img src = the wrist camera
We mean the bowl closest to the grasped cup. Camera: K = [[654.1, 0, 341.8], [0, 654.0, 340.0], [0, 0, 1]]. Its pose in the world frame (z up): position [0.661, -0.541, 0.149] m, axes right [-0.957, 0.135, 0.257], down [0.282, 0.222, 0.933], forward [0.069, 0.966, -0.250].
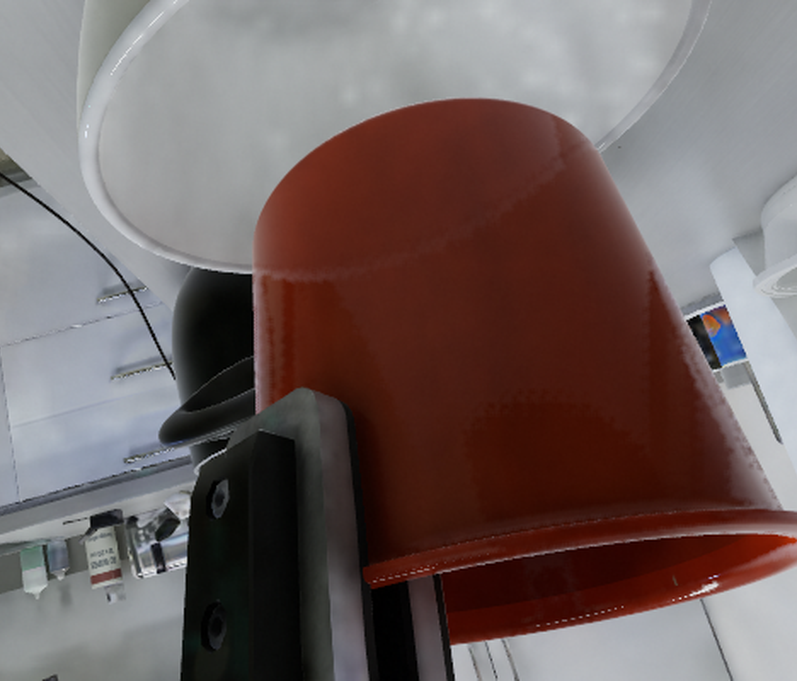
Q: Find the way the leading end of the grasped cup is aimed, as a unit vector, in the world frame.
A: [-0.09, 0.30, -0.95]

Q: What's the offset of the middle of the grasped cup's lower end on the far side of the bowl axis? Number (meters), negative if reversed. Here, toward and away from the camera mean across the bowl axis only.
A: +0.009

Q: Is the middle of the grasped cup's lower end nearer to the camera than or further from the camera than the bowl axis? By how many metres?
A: 0.009 m further

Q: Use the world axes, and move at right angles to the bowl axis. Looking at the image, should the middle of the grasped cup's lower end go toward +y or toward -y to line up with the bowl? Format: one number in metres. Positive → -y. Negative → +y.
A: +0.009

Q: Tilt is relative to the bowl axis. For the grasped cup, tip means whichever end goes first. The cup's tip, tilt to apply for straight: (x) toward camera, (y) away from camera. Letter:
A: x

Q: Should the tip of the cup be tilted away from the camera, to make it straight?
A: No

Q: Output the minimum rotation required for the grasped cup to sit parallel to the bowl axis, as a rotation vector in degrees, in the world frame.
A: [-17, -5, 0]

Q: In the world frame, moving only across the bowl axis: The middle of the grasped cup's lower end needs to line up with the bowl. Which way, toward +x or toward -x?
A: +x

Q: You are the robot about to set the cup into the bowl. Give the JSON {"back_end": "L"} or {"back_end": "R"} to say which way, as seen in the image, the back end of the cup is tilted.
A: {"back_end": "L"}

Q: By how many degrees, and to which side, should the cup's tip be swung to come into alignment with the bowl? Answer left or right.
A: 3 degrees, left
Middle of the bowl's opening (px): (396, 147)
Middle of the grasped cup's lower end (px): (426, 236)
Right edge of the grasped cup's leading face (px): (600, 184)
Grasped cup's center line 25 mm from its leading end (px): (449, 328)
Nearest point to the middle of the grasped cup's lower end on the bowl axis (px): (420, 221)
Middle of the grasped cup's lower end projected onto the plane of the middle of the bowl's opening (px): (403, 166)
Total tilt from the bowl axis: 18 deg
